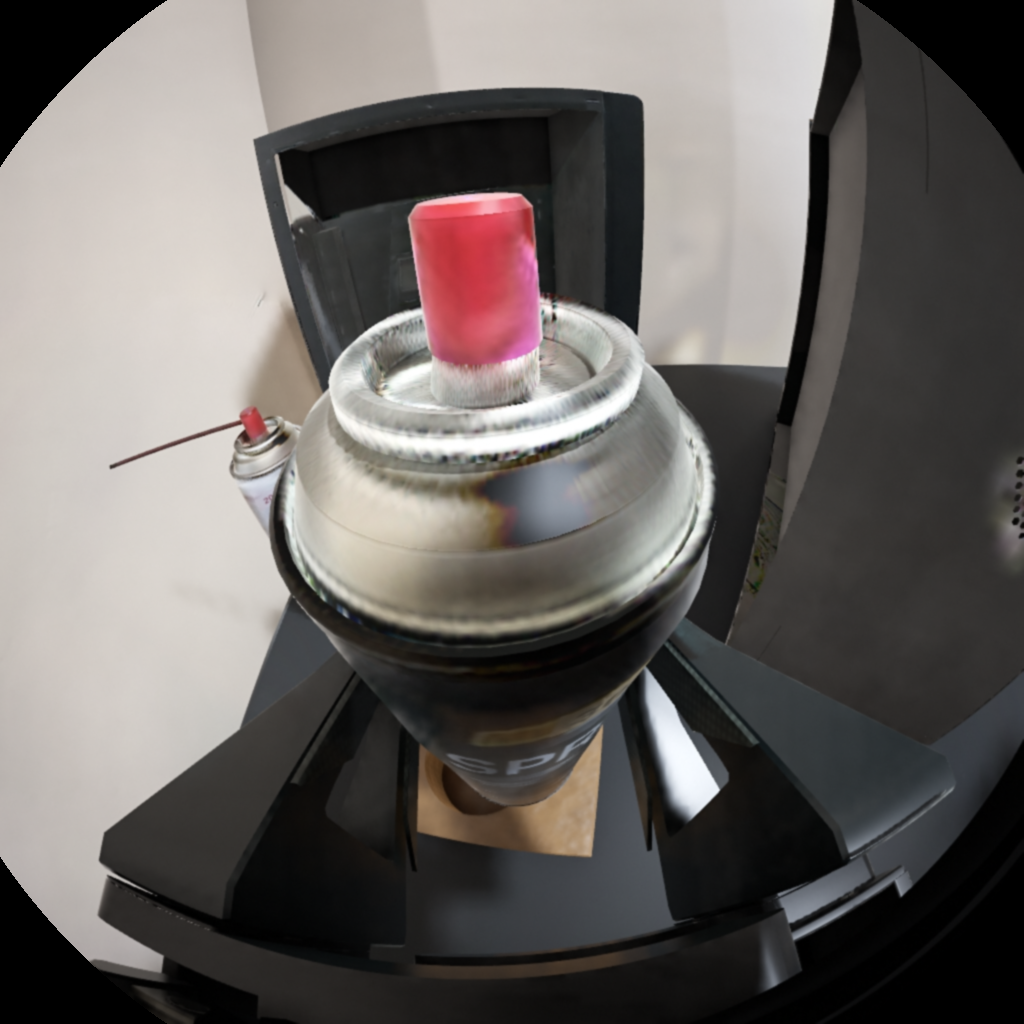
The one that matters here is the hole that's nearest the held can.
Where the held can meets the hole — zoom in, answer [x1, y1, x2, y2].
[150, 310, 740, 900]
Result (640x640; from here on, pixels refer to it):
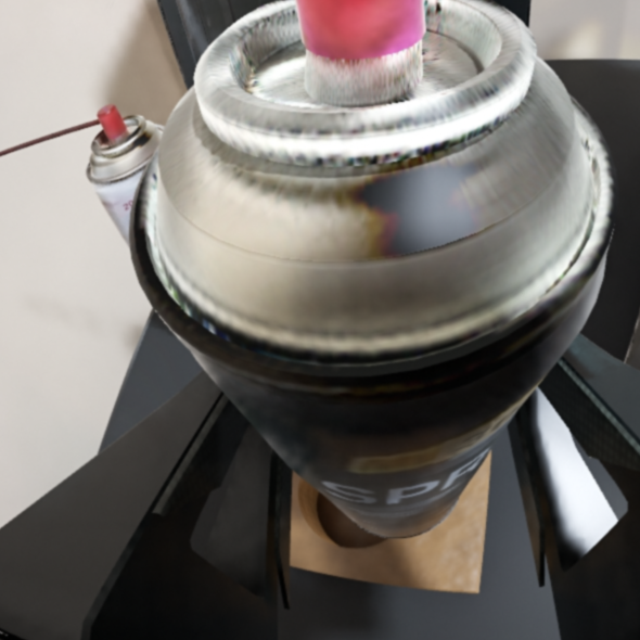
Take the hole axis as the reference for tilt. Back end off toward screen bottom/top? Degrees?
Toward screen bottom, 3.1°
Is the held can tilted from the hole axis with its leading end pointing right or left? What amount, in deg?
Left, 5.3 degrees
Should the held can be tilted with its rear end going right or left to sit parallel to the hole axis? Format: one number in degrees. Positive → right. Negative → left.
-5.3
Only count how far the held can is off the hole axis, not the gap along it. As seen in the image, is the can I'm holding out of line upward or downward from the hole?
upward
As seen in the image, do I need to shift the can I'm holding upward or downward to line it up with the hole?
downward
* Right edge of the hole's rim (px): x=415, y=490
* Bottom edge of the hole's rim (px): x=353, y=548
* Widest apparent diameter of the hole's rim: 117 px
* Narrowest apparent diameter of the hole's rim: 110 px
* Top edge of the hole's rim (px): x=356, y=437
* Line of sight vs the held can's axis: 11.0 degrees
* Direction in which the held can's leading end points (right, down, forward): [0.02, 0.68, 0.73]
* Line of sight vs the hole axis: 16.3 degrees
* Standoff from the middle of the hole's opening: 27 mm
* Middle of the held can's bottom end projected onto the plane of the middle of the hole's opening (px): x=404, y=488
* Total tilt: 6.1 degrees
